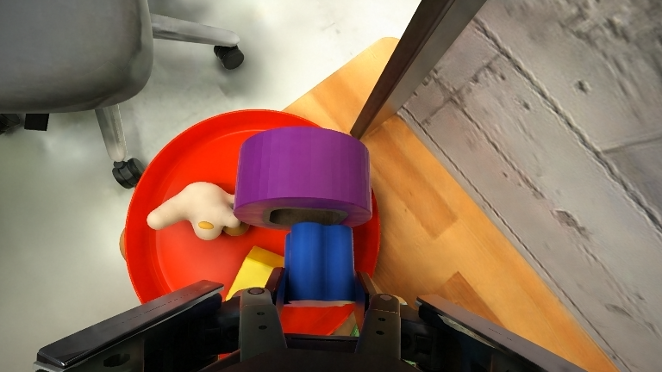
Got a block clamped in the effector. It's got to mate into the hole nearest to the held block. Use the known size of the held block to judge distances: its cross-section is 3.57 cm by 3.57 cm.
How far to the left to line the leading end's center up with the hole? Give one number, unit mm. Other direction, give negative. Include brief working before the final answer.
Leading end at (318, 232), hole at (303, 218)
Gap along the axis ≈ 5.1 mm
Pushed straight in, it lands at (318, 224)
Its miss has a component of 14.6 px to the right
Scale that way ≈ 1.74 px/mm
Offset = 14.6 / 1.74 = 8.4 mm
Answer: 8.4
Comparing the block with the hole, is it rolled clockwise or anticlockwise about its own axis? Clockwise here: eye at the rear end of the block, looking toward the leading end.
clockwise
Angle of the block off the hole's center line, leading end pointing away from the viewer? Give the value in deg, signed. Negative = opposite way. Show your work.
If it were straight, the block would be seen about 79° from end-on
It's seen about 72° from end-on
Its rear end leans 79 - 72 = 7° toward the viewer, so its leading end points away from the viewer
Answer: 7
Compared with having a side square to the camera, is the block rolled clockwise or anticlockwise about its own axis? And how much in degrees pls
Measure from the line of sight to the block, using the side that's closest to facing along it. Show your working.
Across its leading end, its midline runs from (288, 230) to (346, 235)
Square to the camera, that would run from (287, 232) to (348, 232)
So it's rolled about 16° clockwise
Answer: clockwise, 16°
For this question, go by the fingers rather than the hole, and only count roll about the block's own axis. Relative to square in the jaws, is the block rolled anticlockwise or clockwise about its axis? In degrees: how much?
clockwise, 15°
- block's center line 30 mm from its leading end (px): (318, 285)
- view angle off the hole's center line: 76°
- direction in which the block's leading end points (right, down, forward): [-0.02, -0.90, 0.44]
